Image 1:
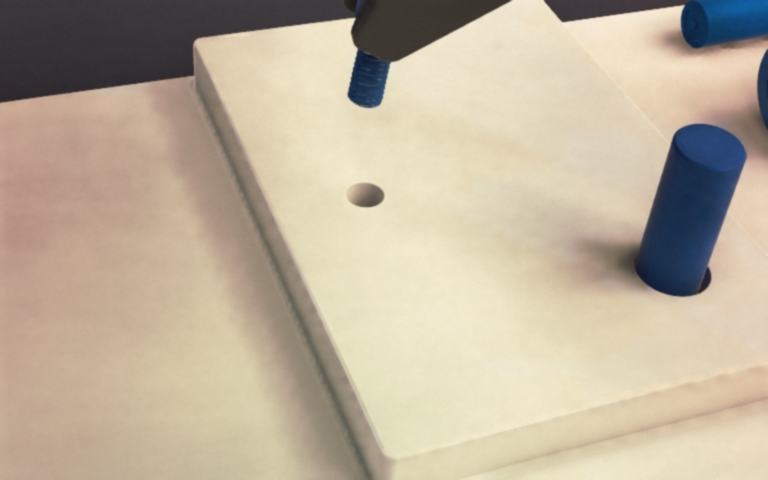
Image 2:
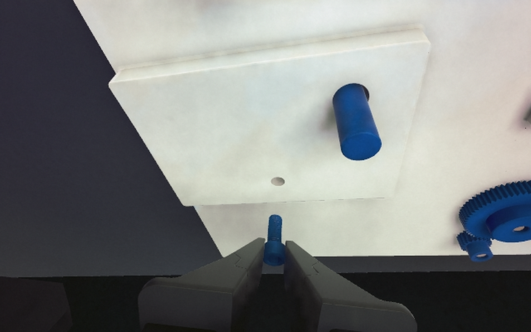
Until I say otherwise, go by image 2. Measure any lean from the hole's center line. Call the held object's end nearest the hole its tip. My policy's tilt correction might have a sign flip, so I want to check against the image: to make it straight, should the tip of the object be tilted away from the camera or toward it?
The tip should be tilted toward the camera.
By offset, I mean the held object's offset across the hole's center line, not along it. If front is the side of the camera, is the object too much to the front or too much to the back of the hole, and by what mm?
Too much to the back, 1.8 mm.
